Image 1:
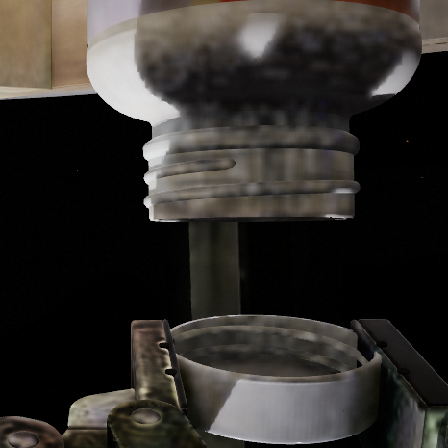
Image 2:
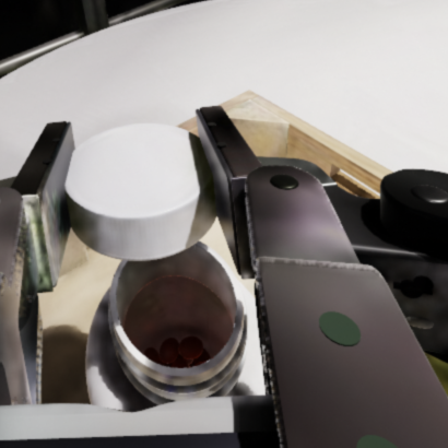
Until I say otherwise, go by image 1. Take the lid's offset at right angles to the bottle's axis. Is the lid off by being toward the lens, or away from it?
Away from the lens, 12 mm.
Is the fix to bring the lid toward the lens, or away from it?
Toward the lens, 12 mm.
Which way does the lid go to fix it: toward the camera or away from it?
Toward the camera, 12 mm.
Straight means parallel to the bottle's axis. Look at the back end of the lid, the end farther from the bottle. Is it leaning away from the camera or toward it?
Away
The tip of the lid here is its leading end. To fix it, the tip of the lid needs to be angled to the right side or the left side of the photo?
It needs to be angled to the left side.
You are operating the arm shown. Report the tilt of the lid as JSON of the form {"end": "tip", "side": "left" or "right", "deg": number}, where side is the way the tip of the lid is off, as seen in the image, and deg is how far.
{"end": "tip", "side": "right", "deg": 2}
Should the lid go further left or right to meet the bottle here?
left
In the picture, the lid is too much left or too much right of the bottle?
Too much right
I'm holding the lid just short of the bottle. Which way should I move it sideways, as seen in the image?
Left.
